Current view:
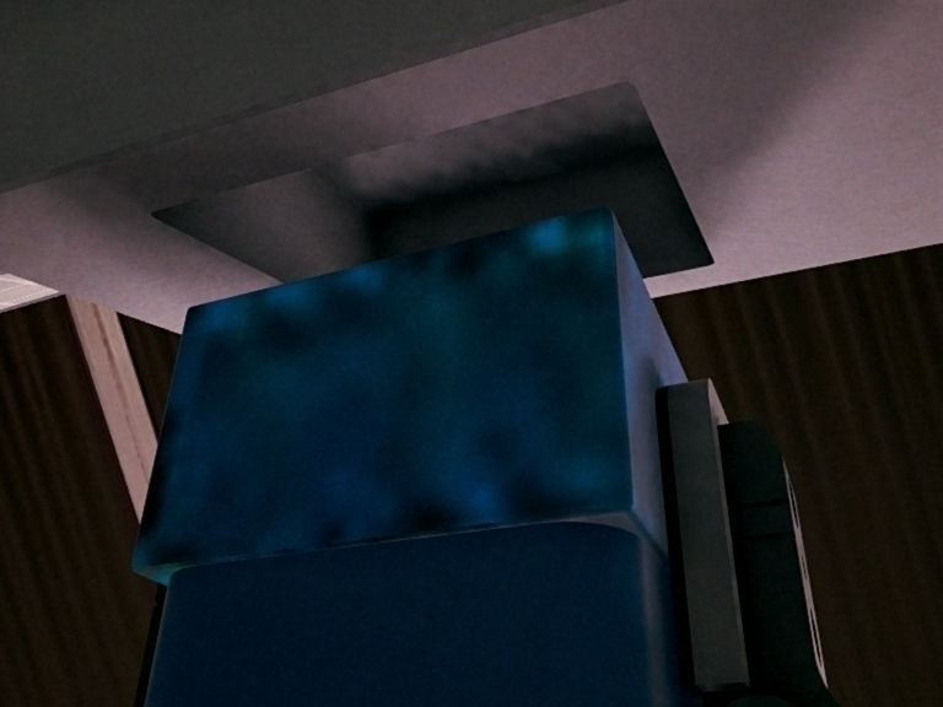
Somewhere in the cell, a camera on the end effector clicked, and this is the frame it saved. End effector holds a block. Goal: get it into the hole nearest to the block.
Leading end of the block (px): [470, 370]
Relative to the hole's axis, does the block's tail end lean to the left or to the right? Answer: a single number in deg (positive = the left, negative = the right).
+5
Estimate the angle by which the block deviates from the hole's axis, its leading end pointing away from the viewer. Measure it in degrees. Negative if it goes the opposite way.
+16
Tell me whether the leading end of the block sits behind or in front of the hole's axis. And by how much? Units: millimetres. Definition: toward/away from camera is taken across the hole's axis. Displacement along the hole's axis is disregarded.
Behind, 13.7 mm
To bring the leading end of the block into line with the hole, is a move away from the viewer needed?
No
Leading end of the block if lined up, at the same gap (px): [476, 346]
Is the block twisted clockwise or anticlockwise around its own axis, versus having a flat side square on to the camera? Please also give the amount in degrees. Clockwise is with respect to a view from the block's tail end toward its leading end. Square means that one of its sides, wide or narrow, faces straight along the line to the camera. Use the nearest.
Anticlockwise, 24°
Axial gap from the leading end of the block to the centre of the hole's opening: 16.2 mm
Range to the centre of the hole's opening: 13.6 cm
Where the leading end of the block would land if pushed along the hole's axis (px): [463, 274]
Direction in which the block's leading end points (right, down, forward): [0.02, -0.86, 0.51]
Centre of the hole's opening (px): [467, 242]
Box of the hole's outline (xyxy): [145, 79, 715, 331]
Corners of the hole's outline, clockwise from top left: [145, 213], [631, 79], [715, 264], [378, 331]
